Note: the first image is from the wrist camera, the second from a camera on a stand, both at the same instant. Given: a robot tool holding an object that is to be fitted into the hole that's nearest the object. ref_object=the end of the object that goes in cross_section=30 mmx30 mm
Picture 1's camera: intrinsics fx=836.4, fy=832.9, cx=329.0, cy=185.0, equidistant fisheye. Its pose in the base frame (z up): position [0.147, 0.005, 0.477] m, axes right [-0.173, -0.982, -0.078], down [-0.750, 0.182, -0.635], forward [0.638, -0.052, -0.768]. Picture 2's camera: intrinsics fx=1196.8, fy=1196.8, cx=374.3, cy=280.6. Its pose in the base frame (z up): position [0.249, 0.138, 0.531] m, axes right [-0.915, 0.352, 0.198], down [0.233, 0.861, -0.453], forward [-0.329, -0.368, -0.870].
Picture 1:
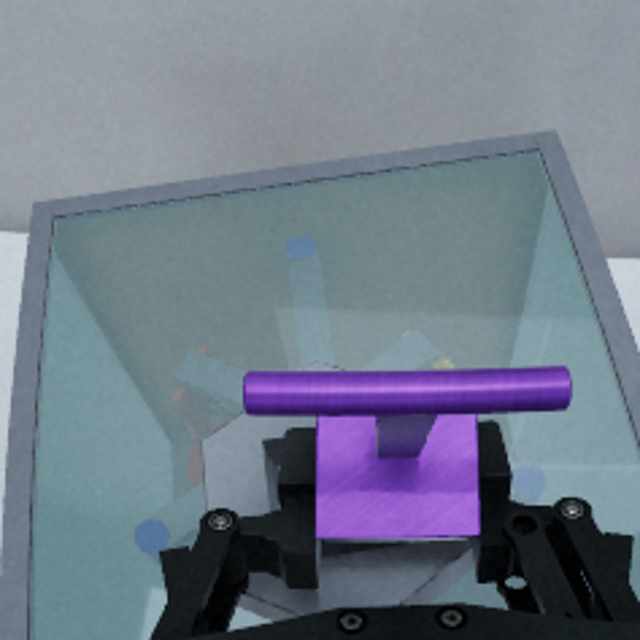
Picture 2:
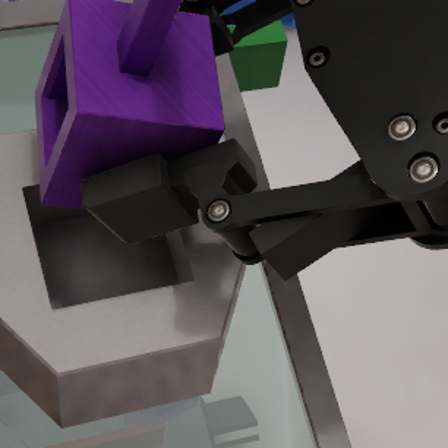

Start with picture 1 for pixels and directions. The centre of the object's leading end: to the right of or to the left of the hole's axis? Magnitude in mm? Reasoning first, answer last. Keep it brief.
Lower end at [393, 475], hole at [335, 490]
Gap along the axis ≈ 11.4 mm
Pushed straight in, it lands at [393, 491]
Its miss has a component of 57.4 px to the right
Scale that way ≈ 4.26 px/mm
Offset = 57.4 / 4.26 = 13.5 mm
So: Right, 13.5 mm
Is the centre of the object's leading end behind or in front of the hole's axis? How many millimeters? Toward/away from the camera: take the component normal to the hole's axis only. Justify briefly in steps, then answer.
Picture 1: lower end at [393, 475], hole at [335, 490]
Picture 2: lower end at [105, 155], hole at [107, 233]
Let g be the gap along the axis, d the offset away from picture 1's camera, and s the offset to the right in picture 1
s ≈ 13.5 mm
In picture 1 it looks 0.4 mm out along the axis: 0.33 g + 0.94 d - 0.1 s = 0.4
In picture 2 it looks 17.5 mm out along the axis: 0.49 g - 0.17 d + 0.86 s = 17.5
Solving: g = 11.3 mm, d = -2.1 mm
So: In front, 2.1 mm
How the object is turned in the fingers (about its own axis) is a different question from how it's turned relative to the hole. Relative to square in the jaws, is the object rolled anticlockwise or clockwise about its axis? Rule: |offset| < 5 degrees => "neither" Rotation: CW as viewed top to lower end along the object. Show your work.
Across its lower end, its midline runs from [325, 475] to [460, 474]
Square in the fingers, that would run from [325, 477] to [460, 472]
So it's rolled about 1° clockwise
So: neither
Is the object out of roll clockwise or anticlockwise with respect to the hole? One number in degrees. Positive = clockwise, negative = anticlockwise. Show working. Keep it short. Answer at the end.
Across its lower end, its midline runs from [325, 475] to [460, 474]
Matched to the hole, that would run from [326, 486] to [458, 463]
So it's rolled about 9° clockwise
So: 9
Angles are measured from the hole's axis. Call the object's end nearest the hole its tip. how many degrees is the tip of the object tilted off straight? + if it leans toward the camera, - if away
-14°
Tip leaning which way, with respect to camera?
Away from the camera.
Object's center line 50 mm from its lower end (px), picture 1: [400, 447]
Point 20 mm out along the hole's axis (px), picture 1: [328, 461]
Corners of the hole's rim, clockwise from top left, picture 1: [261, 440], [390, 420], [414, 542], [276, 563]
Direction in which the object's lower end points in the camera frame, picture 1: [0.05, 0.43, 0.90]
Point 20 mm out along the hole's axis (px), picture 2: [108, 187]
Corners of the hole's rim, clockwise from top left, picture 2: [21, 187], [159, 163], [194, 280], [51, 310]
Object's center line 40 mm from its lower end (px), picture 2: [155, 42]
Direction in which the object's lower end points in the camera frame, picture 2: [-0.42, 0.48, 0.77]
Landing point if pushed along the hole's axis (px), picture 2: [105, 182]
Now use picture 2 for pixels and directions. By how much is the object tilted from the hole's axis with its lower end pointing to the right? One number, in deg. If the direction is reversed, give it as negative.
-14
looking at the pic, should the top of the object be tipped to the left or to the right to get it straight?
left
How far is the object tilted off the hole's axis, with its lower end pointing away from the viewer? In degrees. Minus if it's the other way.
-3
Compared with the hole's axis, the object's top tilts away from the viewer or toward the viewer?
Away
